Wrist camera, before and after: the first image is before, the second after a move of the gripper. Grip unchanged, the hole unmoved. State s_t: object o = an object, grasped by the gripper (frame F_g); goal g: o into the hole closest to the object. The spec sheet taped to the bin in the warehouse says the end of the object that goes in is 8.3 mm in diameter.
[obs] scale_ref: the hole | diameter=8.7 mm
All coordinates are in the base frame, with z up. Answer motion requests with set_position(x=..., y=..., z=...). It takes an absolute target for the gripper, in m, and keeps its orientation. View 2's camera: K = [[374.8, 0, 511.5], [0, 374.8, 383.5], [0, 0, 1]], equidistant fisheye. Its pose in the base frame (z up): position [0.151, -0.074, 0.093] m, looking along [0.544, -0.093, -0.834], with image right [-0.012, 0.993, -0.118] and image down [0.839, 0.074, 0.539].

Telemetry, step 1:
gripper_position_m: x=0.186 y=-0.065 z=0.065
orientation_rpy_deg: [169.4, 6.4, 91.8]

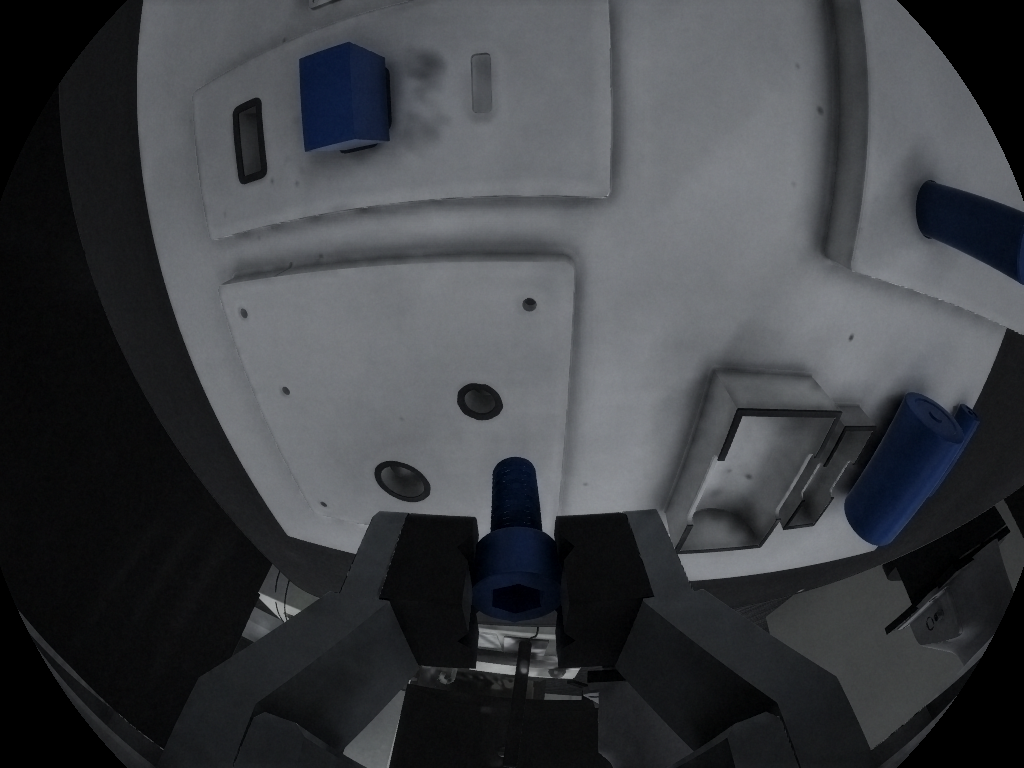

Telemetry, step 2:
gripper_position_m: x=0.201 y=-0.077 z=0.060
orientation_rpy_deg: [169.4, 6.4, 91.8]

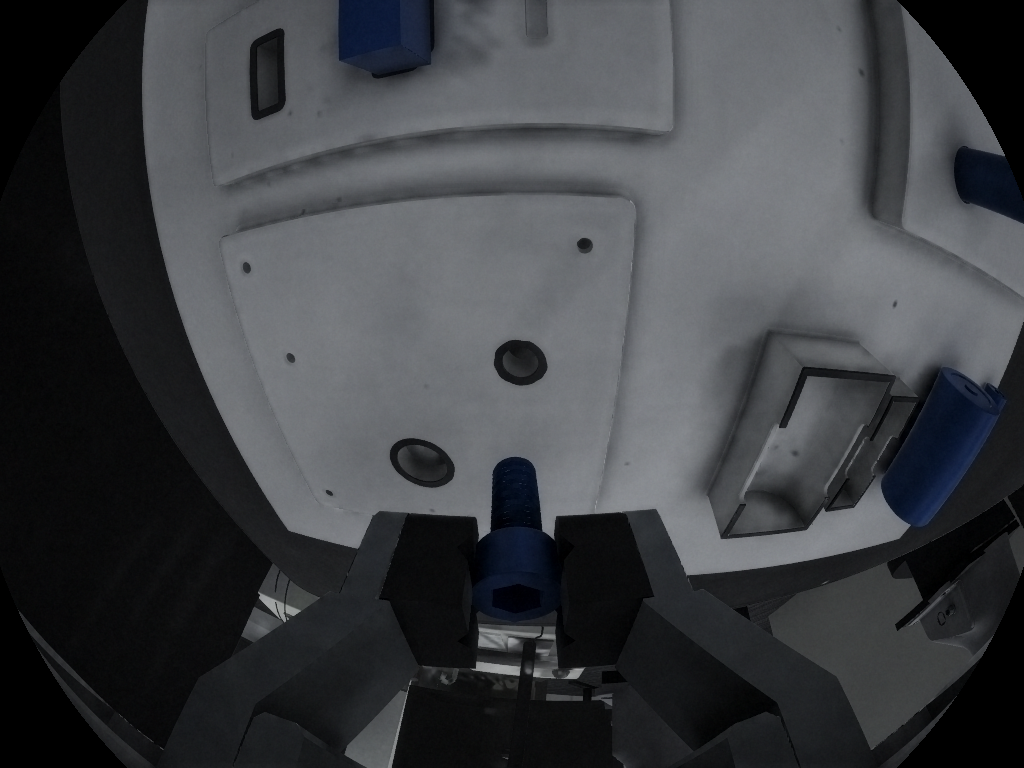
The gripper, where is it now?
x=0.201 y=-0.077 z=0.060

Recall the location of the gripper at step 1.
x=0.186 y=-0.065 z=0.065
